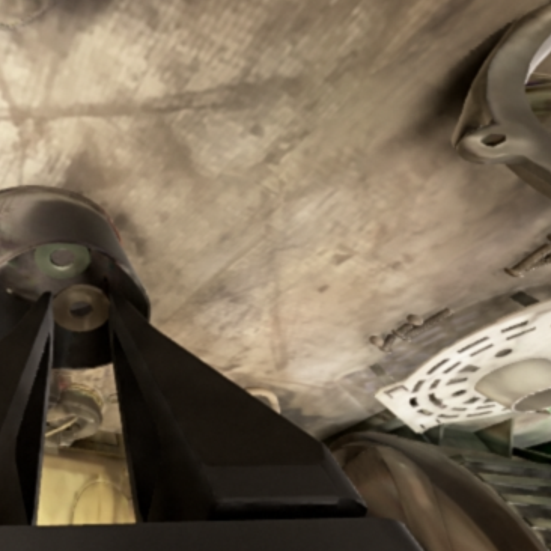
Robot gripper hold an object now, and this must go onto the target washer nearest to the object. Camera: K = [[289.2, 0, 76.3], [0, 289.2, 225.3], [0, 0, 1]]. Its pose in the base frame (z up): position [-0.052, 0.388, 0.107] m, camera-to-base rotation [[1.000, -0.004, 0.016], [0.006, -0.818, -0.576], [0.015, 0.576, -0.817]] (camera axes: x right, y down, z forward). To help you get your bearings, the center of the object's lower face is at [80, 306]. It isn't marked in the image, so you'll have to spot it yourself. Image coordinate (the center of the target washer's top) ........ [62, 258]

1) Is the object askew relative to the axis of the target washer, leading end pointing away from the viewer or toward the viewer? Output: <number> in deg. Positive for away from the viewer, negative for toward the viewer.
6
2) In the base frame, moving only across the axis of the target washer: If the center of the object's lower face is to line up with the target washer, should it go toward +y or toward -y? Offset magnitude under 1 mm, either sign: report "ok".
+y
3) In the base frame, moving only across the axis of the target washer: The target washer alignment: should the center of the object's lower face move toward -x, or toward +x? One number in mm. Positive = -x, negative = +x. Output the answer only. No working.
7.7
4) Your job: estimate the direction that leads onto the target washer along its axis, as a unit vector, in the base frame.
[0.00, 0.00, -1.00]
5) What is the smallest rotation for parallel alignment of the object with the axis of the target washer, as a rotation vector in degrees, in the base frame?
[6, 0, 0]
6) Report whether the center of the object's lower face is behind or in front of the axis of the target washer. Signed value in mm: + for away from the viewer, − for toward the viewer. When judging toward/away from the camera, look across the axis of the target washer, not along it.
1.9
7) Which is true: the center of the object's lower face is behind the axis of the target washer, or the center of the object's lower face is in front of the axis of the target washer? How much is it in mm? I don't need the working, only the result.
Behind, 1.9 mm
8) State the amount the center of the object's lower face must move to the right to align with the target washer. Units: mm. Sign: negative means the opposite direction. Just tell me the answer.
-7.7
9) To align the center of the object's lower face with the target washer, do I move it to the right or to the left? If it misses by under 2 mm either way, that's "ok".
Left
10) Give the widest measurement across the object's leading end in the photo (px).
60 px
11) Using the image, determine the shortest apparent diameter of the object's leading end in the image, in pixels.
44 px
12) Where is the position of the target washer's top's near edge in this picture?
[62, 235]
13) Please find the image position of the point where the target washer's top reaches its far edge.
[63, 278]
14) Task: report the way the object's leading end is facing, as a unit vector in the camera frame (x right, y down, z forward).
[-0.02, -0.49, 0.87]
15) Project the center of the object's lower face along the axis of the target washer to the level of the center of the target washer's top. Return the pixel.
[79, 261]
